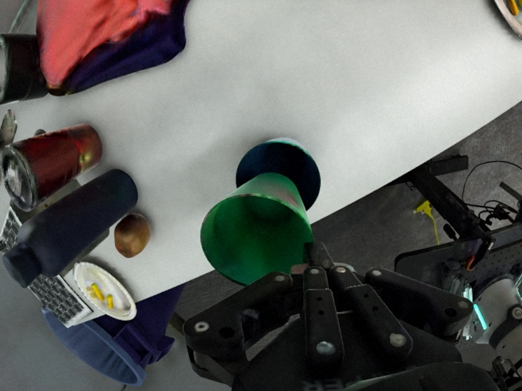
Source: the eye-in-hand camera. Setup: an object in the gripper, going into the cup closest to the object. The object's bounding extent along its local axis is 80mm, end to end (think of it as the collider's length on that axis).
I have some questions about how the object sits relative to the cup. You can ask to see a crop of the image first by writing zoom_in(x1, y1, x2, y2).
zoom_in(180, 100, 380, 300)
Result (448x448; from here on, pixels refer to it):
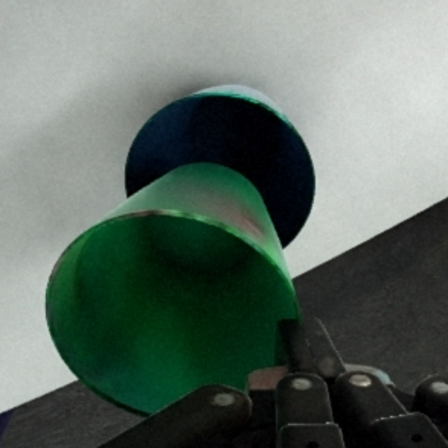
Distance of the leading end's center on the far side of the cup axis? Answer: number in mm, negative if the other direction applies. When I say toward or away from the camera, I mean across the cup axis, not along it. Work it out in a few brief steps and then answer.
Leading end at [205, 220], cup at [218, 186]
Gap along the axis ≈ 0.8 mm
Pushed straight in, it lands at [205, 219]
Its miss has a component of 35.5 px to the far side
Scale that way ≈ 2.18 px/mm
Offset = 35.5 / 2.18 = 16.3 mm
Final answer: 16.3
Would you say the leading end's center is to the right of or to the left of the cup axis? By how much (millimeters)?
left, 1.5 mm
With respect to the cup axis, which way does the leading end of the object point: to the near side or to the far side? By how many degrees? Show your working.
Leading end at [205, 220]
50 mm back along its center line: [187, 281]
If it were straight, that would be at [187, 283]
The difference has a component of 1.4 px to the near side
At about 2.42 px/mm, that's 1.4 / 2.42 = 0.6 mm
Its tail end leans asin(0.6 / 50) = 1° that way, so its leading end points to the far side
Final answer: far side, 1°
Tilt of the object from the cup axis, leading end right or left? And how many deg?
0°
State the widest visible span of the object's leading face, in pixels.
124 px
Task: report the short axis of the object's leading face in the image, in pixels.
111 px
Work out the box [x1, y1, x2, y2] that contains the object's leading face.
[144, 162, 267, 274]
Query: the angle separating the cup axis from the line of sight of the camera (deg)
23°
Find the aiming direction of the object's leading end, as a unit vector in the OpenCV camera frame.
[0.16, -0.41, 0.90]
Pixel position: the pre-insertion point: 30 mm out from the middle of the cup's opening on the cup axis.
[210, 217]
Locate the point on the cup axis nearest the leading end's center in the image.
[218, 187]
